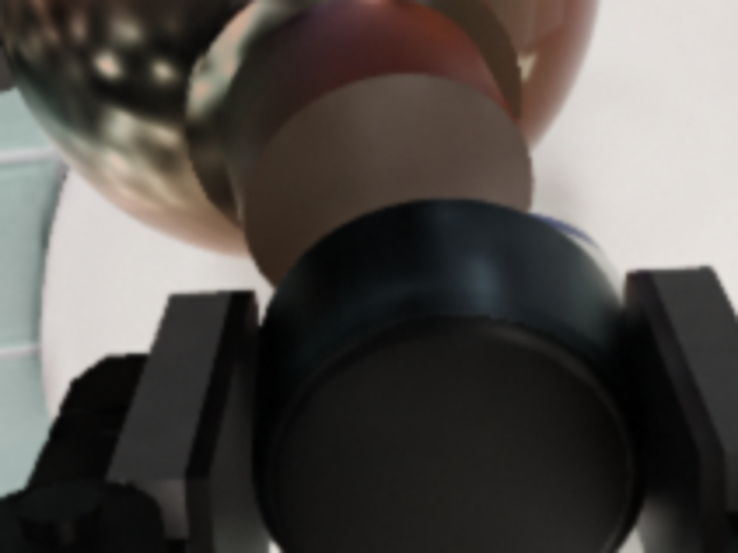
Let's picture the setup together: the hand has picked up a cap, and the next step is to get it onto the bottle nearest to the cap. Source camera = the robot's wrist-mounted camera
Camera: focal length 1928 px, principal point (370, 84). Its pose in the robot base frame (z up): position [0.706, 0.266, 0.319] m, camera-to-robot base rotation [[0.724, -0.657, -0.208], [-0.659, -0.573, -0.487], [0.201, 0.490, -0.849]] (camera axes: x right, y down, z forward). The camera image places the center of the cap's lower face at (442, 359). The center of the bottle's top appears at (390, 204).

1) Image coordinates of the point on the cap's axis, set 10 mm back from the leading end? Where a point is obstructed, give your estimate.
(448, 432)
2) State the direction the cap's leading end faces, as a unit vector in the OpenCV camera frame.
[-0.01, -0.43, 0.90]
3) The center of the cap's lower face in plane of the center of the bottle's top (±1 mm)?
no
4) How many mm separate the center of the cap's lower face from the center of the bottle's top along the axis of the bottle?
10.1 mm
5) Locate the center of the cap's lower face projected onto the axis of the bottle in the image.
(416, 273)
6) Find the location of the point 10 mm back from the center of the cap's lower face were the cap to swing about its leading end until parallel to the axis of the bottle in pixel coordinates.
(472, 438)
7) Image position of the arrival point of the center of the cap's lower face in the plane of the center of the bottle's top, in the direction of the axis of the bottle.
(415, 287)
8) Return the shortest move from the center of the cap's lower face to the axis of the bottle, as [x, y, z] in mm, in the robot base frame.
[4.3, 8.2, 0.0]
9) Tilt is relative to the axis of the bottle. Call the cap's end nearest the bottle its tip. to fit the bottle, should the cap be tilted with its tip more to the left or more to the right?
left
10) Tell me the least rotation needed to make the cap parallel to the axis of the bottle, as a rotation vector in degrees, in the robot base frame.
[11, 5, 0]
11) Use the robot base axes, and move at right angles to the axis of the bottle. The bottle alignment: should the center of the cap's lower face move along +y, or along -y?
+y
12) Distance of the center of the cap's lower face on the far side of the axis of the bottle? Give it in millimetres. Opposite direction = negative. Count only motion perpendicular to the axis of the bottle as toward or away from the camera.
+9.3
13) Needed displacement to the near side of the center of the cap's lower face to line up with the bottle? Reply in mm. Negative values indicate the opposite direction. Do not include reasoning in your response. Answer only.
+9.3
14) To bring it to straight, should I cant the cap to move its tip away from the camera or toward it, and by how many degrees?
Tip toward the camera, 7°
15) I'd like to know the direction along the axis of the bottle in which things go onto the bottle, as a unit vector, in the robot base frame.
[0.00, 0.00, -1.00]
